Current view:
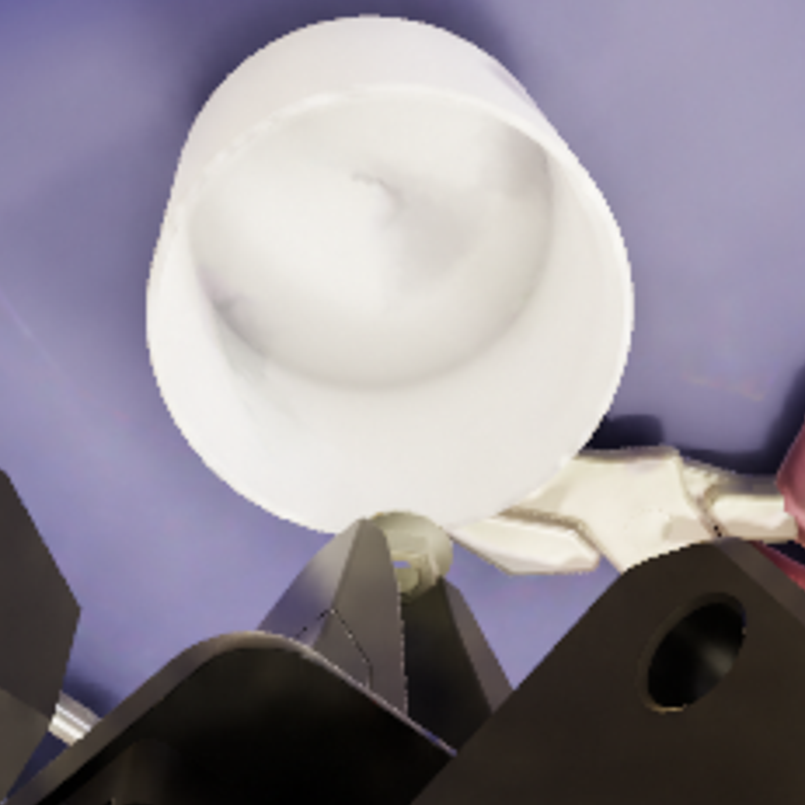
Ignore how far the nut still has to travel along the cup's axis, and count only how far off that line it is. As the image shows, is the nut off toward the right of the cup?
No
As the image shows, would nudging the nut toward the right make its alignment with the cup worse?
No
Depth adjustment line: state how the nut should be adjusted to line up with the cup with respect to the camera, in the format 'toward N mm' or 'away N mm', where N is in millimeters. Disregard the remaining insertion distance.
toward 18.8 mm
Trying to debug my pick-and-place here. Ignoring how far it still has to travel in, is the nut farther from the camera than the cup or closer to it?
Farther
